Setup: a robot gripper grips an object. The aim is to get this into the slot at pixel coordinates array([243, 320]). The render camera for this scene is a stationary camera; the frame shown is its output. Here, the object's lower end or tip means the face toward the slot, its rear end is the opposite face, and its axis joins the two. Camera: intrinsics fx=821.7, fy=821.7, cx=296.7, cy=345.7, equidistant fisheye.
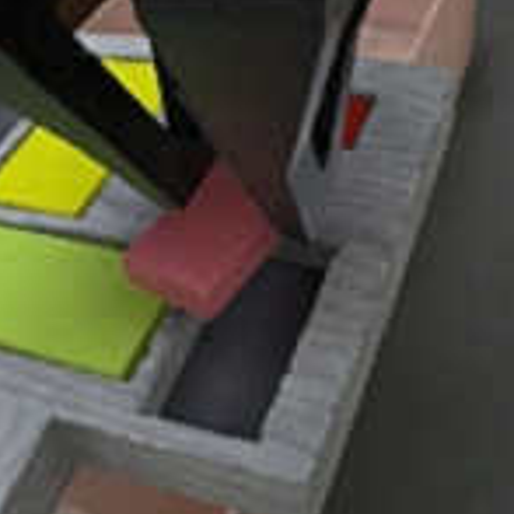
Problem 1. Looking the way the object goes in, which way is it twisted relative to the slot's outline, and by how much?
Clockwise, 14°
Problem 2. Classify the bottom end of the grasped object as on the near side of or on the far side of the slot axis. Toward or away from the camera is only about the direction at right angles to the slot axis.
Far side
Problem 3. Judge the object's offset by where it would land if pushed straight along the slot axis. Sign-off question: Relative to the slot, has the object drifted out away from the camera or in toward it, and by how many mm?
Out away from the camera, 18.6 mm
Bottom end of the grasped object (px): [238, 226]
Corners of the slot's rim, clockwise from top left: [233, 223], [341, 242], [257, 442], [134, 410]
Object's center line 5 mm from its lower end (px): [234, 207]
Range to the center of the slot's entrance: 14.6 cm
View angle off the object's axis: 47 degrees
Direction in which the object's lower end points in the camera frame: [0.09, 0.61, 0.79]
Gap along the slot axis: 5.3 mm
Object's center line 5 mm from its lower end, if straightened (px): [234, 206]
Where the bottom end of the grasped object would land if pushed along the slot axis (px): [241, 246]
